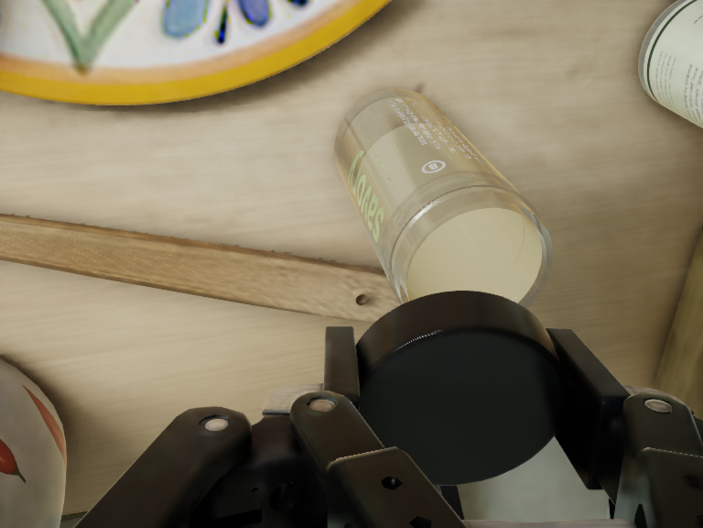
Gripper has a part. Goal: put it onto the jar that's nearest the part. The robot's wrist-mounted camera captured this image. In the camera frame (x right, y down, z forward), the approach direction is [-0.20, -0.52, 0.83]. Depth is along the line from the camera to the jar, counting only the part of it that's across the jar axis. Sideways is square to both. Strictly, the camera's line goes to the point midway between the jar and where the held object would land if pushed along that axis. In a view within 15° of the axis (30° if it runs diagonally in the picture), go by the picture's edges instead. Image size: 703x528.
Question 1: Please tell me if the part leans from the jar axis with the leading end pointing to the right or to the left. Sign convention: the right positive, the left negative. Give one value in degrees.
8

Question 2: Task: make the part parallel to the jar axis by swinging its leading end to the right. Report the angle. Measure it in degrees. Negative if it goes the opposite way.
-8
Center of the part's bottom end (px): (449, 374)
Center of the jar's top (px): (477, 273)
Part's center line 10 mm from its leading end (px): (457, 404)
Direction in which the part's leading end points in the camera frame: [-0.05, -0.54, 0.84]
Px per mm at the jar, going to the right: 3.6
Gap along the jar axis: 31.8 mm
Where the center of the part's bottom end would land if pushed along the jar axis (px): (413, 300)
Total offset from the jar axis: 19.6 mm
